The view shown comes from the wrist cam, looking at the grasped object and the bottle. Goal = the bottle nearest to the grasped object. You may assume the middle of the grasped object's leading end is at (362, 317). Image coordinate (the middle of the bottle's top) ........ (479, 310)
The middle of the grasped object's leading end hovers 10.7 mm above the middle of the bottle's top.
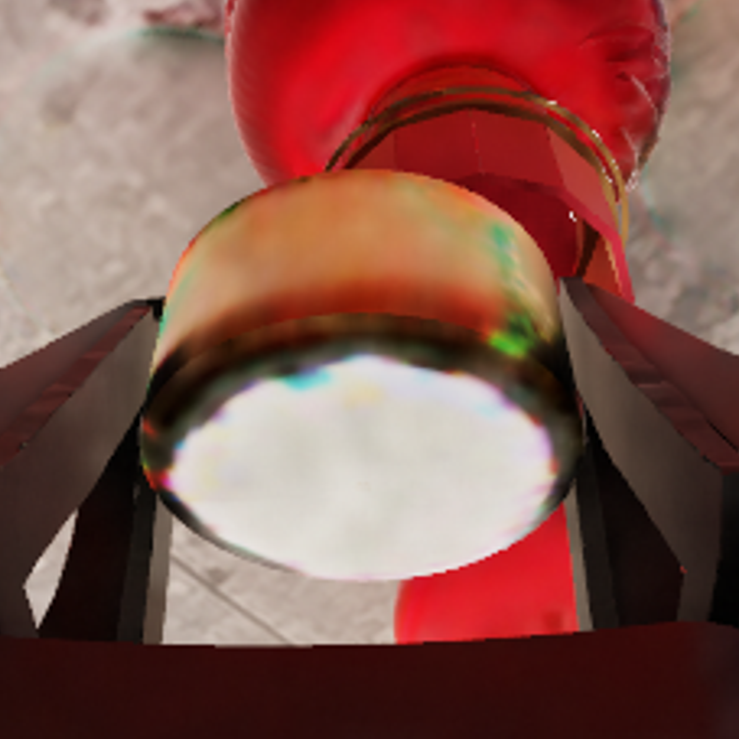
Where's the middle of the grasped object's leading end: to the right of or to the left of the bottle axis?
left
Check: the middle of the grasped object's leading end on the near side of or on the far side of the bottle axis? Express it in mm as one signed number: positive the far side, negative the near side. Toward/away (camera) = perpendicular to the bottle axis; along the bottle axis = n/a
-7.8
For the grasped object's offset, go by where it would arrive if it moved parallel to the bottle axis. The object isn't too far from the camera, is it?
No, it isn't.
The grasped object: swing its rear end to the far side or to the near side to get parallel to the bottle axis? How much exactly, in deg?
near side, 10.1°
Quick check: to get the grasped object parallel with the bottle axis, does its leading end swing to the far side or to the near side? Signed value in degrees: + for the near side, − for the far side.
-10.1
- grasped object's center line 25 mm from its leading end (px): (364, 489)
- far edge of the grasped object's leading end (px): (375, 437)
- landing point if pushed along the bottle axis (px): (362, 267)
